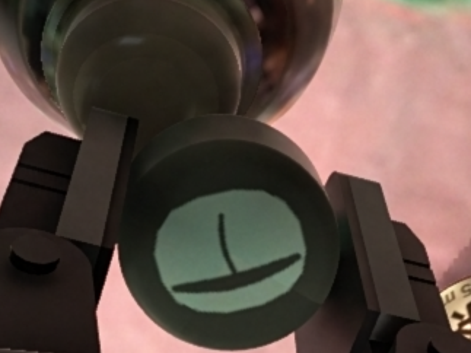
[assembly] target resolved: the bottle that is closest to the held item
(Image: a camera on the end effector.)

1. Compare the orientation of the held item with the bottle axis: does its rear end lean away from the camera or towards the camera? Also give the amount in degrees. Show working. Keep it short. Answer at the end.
Leading end at (223, 212)
10 mm back along its center line: (227, 238)
If it were straight, that would be at (221, 250)
The difference has a component of 12.2 px towards the camera
At about 6.47 px/mm, that's 12.2 / 6.47 = 1.9 mm
Its rear end leans asin(1.9 / 10) = 11° that way, so its leading end points away from the camera
So: towards, 11°
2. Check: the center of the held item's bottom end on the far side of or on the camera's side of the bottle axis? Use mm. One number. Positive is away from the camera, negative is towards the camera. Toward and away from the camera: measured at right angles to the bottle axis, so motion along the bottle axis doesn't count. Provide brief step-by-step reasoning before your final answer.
Leading end at (223, 212), bottle at (146, 102)
Gap along the axis ≈ 6.1 mm
Pushed straight on, it lands at (224, 190)
Its miss has a component of 79.0 px away from the camera
Scale that way ≈ 6.29 px/mm
Offset = 79.0 / 6.29 = 12.6 mm
So: 12.6
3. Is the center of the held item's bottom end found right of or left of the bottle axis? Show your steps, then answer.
Leading end at (223, 212), bottle at (146, 102)
Gap along the axis ≈ 6.1 mm
Pushed straight on, it lands at (224, 190)
Its miss has a component of 87.2 px right
Scale that way ≈ 7.11 px/mm
Offset = 87.2 / 7.11 = 12.3 mm
So: right
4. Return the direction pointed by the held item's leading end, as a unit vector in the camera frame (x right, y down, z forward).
[-0.13, -0.31, 0.94]
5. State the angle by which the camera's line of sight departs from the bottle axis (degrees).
25°
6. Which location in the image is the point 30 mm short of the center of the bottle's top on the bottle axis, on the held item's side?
(124, 212)
